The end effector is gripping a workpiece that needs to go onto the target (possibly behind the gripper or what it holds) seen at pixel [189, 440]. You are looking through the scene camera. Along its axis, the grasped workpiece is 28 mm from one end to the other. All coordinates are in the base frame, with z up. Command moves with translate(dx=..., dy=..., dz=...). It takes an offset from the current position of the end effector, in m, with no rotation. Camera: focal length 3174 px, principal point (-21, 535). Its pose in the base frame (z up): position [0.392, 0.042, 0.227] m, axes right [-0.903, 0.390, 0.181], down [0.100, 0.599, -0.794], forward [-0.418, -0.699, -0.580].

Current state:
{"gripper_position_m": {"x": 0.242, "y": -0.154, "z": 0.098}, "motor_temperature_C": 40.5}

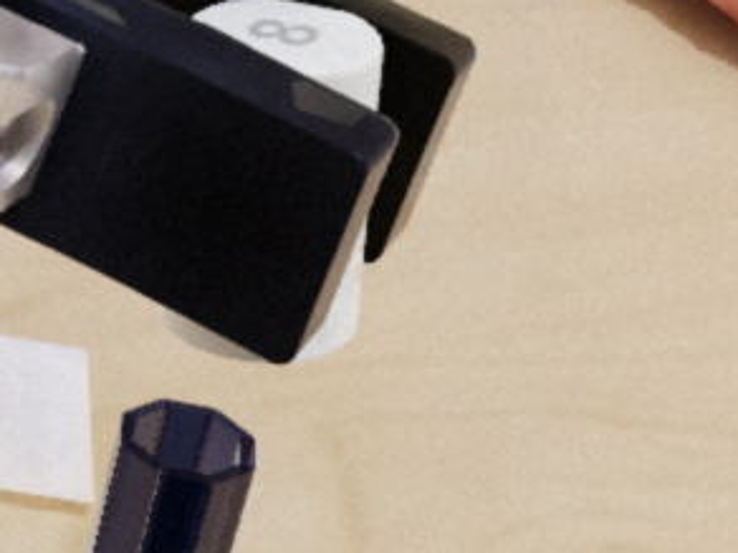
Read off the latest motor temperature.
40.5 C
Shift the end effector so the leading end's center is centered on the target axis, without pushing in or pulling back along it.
translate(dx=0.002, dy=-0.003, dz=0.000)
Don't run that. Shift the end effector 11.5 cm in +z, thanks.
translate(dx=0.000, dy=0.000, dz=0.115)
